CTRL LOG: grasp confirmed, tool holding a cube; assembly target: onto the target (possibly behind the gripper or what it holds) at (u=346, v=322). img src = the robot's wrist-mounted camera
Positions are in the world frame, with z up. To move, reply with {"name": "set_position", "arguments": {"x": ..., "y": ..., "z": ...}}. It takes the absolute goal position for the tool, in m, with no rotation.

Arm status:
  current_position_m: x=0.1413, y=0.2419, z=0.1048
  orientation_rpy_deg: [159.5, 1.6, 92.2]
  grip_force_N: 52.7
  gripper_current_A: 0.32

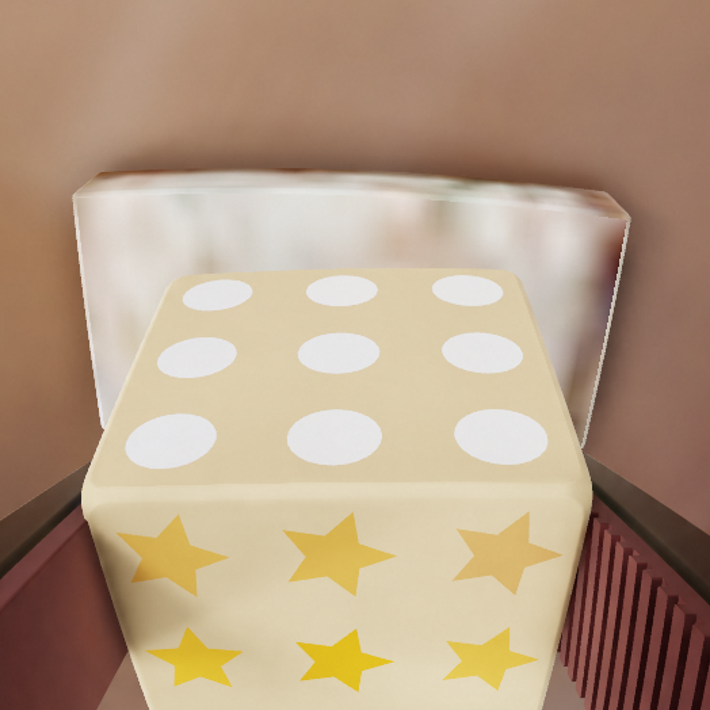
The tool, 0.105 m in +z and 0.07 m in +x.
{"name": "set_position", "arguments": {"x": 0.2113, "y": 0.2419, "z": 0.2098}}
